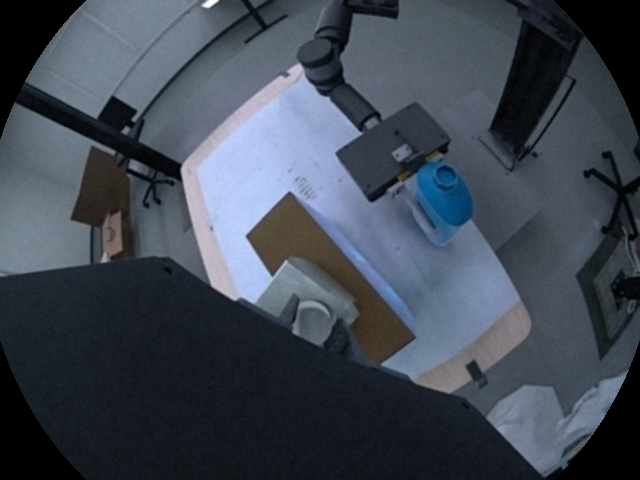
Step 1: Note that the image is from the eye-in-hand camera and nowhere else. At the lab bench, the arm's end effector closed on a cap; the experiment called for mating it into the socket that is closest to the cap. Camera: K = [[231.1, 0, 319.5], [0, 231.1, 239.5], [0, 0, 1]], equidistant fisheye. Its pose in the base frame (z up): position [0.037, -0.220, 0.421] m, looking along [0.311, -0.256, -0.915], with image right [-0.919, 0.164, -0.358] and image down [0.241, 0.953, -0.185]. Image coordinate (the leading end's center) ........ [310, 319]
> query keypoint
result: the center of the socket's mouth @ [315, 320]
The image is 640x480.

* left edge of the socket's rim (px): [294, 320]
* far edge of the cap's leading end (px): [310, 337]
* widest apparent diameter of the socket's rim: 42 px
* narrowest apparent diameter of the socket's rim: 38 px
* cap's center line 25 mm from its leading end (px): [309, 332]
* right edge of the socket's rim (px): [335, 319]
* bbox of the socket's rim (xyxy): [294, 300, 335, 338]
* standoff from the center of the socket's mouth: 7.6 mm
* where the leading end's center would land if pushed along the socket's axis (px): [310, 316]
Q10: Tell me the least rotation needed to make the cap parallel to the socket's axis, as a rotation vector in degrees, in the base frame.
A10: [0, -1, 0]
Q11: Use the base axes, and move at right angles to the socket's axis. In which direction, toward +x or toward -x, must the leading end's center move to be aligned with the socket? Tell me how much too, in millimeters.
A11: -x, 2.8 mm
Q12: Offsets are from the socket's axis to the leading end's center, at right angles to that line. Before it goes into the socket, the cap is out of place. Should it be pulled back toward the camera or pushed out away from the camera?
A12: Pushed out
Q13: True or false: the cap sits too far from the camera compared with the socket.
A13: False
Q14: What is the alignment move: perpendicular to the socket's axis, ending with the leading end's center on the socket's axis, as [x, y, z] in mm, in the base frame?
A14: [-2.8, 3.8, -2.3]
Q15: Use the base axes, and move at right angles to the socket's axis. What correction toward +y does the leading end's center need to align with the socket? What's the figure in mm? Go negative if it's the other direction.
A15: 3.8
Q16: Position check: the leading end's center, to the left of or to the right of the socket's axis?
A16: left
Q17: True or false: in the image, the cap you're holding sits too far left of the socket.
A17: True
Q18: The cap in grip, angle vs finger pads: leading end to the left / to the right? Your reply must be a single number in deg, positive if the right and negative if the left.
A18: 0
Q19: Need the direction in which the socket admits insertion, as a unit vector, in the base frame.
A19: [0.34, -0.28, -0.90]
